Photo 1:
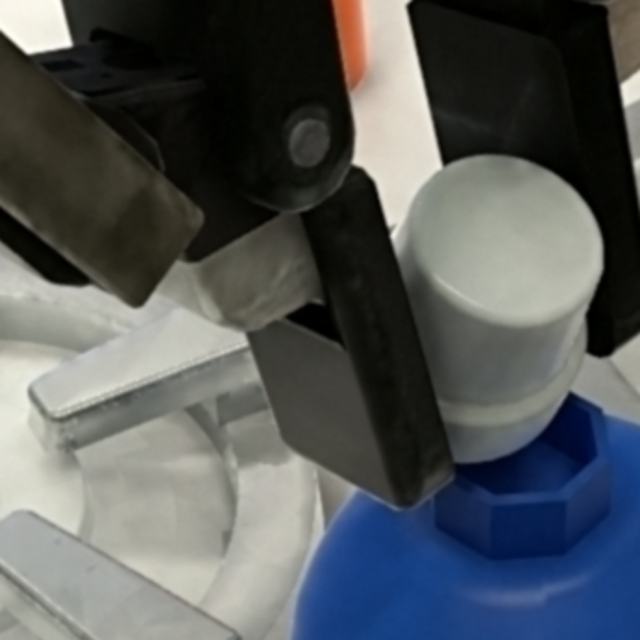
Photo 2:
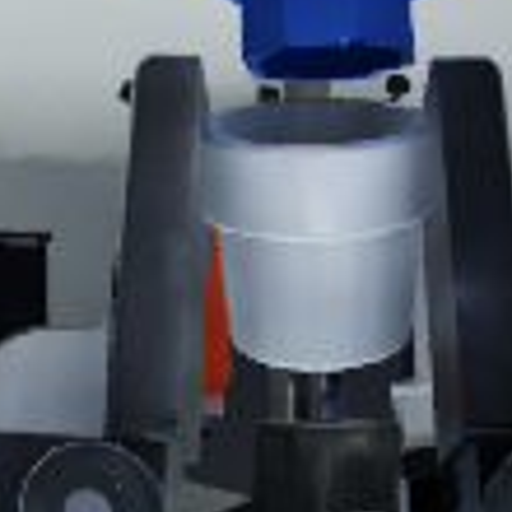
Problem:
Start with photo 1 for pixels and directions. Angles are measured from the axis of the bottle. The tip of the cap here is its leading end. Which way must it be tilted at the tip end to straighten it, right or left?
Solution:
right

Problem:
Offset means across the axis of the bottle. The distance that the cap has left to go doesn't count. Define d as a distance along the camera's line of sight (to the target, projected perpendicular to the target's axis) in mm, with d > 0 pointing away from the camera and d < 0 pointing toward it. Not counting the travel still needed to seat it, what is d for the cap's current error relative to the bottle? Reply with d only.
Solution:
4.4

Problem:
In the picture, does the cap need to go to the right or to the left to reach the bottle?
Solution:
It needs to go to the right.

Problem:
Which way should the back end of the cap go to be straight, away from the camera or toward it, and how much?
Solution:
Away from the camera, 17 degrees.

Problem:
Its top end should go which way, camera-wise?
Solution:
Away from the camera.
